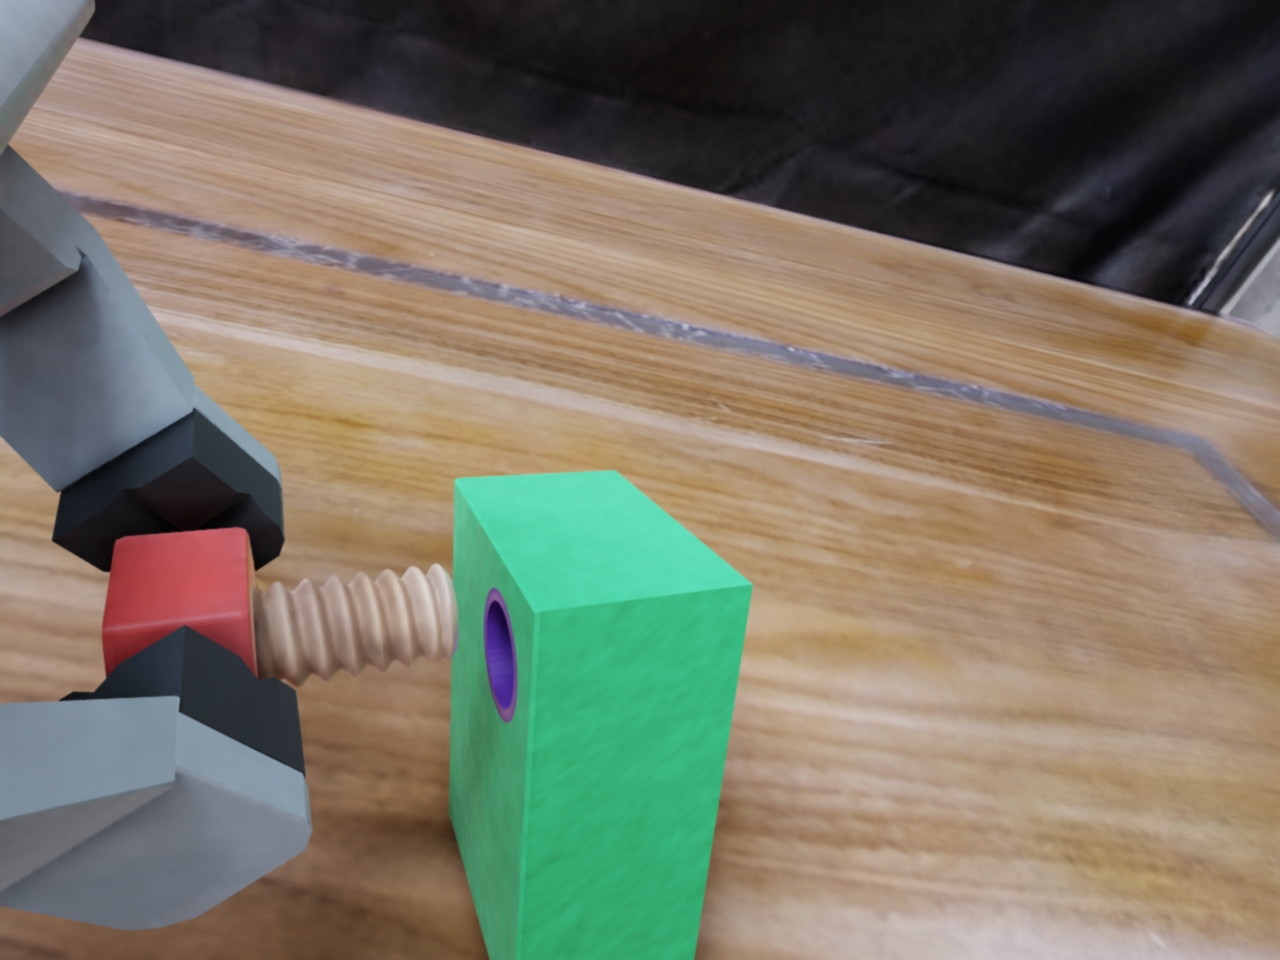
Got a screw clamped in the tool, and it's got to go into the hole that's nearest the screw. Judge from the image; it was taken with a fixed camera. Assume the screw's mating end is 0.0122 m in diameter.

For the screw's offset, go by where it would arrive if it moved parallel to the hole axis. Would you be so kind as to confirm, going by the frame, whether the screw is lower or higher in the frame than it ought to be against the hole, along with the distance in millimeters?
Higher, 6.2 mm

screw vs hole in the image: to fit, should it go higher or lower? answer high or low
low

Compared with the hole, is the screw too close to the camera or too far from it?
Too close

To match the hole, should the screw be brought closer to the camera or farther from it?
Farther
